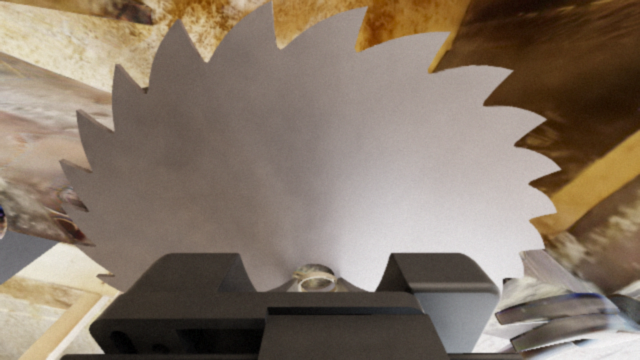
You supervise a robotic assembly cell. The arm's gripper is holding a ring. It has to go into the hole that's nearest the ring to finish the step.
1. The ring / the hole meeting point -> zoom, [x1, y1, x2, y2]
[240, 220, 350, 330]
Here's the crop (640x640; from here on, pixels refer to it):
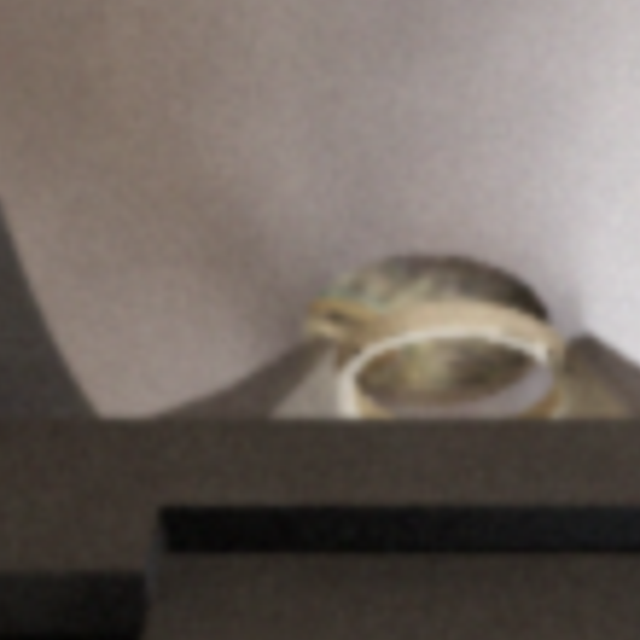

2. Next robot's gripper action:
Tilt the ring's tail end 3° toward the viewer, pivoting on its leading end. Shift the ring 3.3 mm to the left and 5.0 mm toward the viewer. Then slide it straight in.

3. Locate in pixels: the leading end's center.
(454, 370)

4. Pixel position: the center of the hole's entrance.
(427, 334)

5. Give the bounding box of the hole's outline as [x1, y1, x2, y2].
[304, 254, 550, 406]

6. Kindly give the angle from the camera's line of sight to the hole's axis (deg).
56°

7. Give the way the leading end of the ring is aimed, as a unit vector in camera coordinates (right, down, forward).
[0.00, -0.56, 0.83]

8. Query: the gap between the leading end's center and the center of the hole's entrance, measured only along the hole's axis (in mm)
1.6 mm

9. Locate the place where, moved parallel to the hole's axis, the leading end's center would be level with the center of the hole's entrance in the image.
(454, 358)
